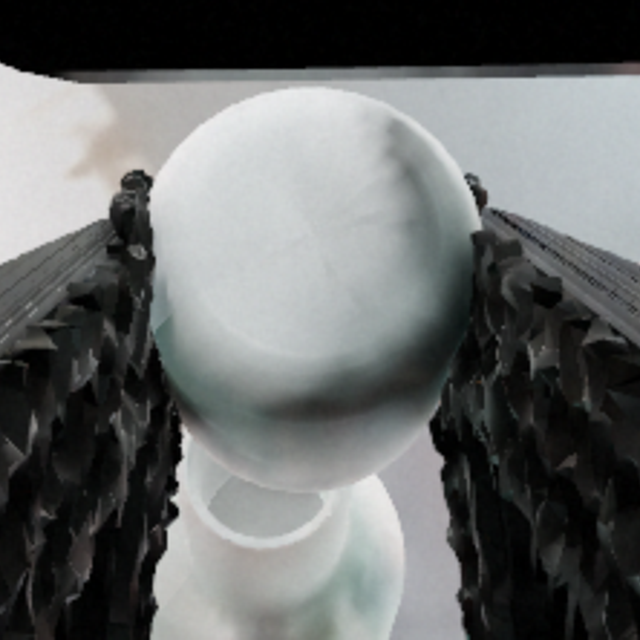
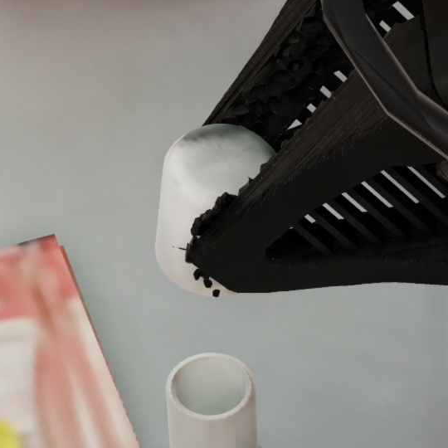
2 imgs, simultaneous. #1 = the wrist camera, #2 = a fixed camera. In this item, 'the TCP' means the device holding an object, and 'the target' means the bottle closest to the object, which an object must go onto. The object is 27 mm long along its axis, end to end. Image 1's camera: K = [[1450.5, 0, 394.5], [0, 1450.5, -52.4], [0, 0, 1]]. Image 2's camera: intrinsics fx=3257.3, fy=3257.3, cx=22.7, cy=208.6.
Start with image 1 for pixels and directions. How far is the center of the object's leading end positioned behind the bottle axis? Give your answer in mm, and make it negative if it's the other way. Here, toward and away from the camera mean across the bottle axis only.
-2.0
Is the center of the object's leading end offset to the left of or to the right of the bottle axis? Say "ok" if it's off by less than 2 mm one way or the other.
Right
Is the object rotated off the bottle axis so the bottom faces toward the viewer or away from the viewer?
Away
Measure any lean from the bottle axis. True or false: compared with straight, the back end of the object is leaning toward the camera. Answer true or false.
true
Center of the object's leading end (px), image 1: (306,342)
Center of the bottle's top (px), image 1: (265,463)
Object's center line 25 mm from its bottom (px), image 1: (311,243)
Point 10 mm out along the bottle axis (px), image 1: (266,432)
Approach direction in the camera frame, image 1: [-0.07, 0.59, 0.80]
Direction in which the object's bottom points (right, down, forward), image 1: [-0.07, 0.50, 0.86]
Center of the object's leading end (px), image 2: (213,251)
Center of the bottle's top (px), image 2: (210,387)
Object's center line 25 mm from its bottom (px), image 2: (223,168)
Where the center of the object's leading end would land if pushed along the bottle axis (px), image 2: (219,374)
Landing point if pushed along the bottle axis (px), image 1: (298,483)
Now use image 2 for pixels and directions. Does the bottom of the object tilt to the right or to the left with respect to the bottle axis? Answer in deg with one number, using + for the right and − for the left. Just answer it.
-6
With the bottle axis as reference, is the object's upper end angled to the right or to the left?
Right
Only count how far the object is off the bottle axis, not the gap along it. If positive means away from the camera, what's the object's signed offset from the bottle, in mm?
+3.4 mm
